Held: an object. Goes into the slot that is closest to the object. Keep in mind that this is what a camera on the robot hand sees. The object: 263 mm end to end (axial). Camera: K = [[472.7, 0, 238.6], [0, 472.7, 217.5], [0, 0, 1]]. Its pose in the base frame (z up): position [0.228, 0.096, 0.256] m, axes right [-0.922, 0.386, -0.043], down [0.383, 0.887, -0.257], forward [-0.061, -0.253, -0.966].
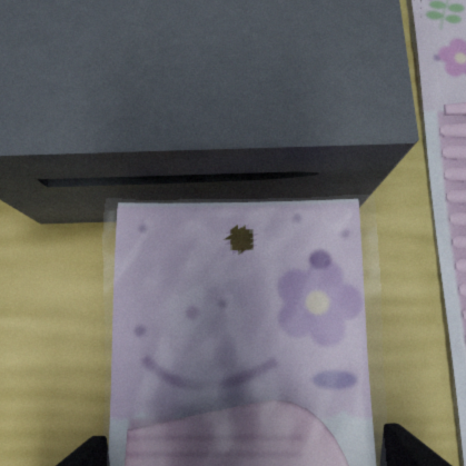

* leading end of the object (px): (240, 195)
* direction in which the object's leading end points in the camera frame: [-0.03, -0.97, 0.22]
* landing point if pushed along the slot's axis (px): (239, 181)
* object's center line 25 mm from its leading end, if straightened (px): (243, 300)
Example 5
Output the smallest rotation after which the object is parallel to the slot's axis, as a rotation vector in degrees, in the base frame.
[2, -1, 0]
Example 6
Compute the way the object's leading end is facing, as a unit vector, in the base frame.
[-0.36, -0.93, 0.04]
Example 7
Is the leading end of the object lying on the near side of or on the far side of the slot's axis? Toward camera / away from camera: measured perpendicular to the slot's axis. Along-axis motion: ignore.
far side
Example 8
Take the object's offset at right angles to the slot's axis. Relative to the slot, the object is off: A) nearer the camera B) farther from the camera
B
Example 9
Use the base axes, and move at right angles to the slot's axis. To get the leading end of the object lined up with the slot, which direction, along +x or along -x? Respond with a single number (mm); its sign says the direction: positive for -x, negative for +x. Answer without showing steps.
-13.1
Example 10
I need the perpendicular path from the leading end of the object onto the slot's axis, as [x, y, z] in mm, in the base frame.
[13.1, -5.0, 3.6]
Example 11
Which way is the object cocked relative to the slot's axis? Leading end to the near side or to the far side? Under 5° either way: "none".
none
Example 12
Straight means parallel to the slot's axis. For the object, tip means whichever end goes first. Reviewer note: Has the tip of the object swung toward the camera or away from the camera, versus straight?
The tip has swung 2.1° toward the camera.
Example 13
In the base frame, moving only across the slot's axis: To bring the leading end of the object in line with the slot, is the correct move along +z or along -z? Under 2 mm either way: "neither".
+z
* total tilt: 2.1°
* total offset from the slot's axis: 14.5 mm
